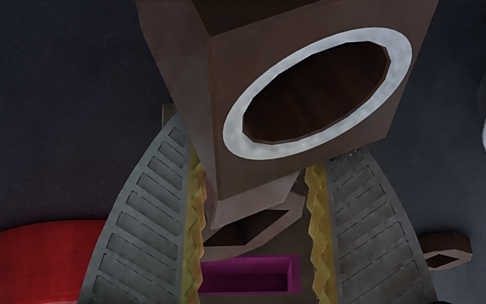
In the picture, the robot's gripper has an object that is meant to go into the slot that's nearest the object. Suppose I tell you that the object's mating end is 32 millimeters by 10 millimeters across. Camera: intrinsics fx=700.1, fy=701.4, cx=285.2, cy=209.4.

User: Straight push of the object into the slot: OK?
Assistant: No. Roll the object 22° clockwise, as seen from its tail end. Then slide it straight in.
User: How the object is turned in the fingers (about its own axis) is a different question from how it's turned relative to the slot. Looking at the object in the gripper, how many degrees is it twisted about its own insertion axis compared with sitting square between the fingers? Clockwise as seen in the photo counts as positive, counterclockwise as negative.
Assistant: -22°
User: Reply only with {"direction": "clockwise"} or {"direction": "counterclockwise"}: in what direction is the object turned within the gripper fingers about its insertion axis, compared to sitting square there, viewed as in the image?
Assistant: {"direction": "counterclockwise"}
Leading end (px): (237, 237)
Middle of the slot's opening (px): (238, 274)
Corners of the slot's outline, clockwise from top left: (184, 258), (291, 257), (292, 291), (184, 292)
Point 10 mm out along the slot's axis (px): (238, 264)
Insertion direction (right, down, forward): [-0.07, 0.39, 0.92]
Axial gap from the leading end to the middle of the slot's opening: 31.9 mm
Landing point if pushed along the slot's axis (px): (236, 274)
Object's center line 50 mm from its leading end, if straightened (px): (237, 148)
